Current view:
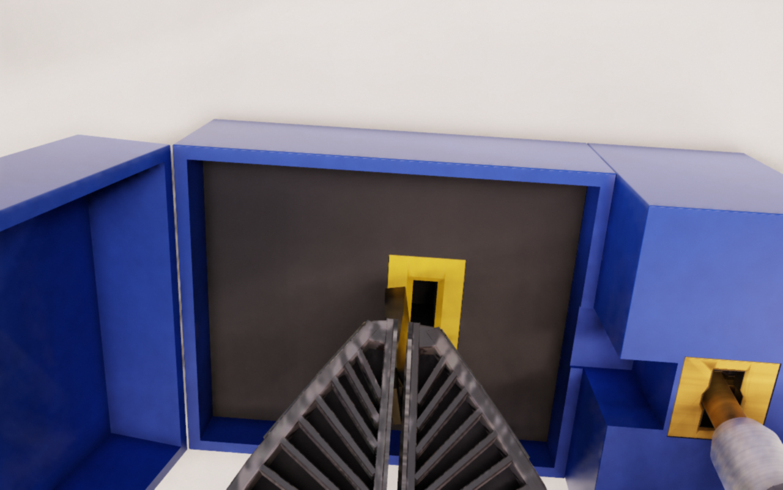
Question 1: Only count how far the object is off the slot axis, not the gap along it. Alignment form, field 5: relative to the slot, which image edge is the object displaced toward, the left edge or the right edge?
Left edge

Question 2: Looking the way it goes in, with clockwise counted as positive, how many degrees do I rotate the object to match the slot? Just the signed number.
+10

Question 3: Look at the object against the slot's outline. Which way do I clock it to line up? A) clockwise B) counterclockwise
A

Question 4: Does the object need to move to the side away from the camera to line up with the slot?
Yes

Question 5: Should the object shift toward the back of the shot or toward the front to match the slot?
Toward the back

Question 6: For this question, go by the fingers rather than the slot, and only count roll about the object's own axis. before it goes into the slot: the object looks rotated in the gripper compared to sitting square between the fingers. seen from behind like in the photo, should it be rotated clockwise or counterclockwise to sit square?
clockwise

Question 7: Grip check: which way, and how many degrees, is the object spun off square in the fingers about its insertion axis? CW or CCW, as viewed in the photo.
CCW 10°
